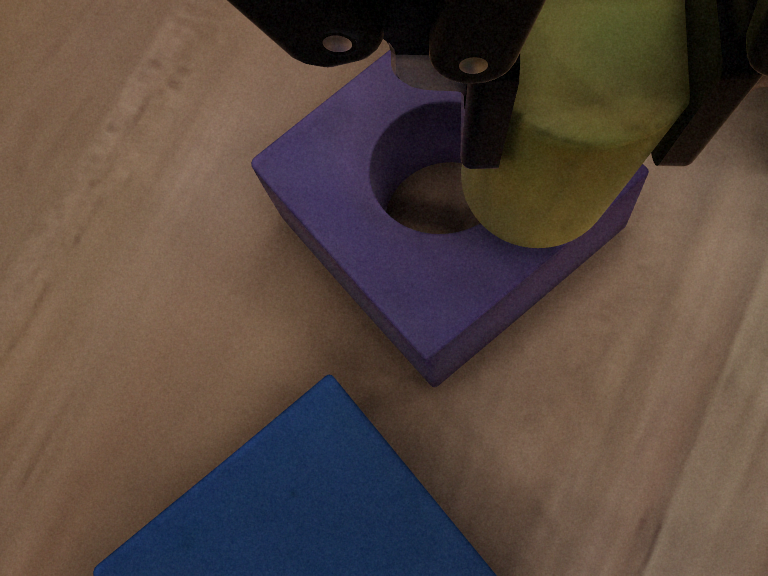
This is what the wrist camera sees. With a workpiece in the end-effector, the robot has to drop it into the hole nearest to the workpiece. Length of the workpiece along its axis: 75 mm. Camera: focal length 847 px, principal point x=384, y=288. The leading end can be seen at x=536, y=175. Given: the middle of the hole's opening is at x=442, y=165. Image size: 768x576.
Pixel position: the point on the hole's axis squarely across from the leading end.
x=441, y=157

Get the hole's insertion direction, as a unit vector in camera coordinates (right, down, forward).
[0.12, 0.31, 0.94]

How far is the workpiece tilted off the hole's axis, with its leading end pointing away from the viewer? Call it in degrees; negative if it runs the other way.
8

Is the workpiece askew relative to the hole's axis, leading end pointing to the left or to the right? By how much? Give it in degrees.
4° left

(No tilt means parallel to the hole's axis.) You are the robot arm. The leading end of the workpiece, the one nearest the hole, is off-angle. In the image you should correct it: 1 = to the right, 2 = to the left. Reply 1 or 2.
1

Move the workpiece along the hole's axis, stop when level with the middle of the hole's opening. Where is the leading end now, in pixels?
x=535, y=183

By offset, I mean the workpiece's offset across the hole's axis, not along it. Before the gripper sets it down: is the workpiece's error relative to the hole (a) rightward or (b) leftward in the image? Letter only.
a

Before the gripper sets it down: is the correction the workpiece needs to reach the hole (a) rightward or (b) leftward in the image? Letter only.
b

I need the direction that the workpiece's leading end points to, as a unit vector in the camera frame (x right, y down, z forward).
[0.05, 0.17, 0.98]

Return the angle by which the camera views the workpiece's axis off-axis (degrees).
19

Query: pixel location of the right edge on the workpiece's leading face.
x=613, y=175

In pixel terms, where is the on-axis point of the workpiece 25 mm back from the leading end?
x=551, y=141

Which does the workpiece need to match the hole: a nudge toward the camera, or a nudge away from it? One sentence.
It needs a nudge away from the camera.

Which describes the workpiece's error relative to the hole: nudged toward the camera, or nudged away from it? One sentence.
It's nudged toward the camera.
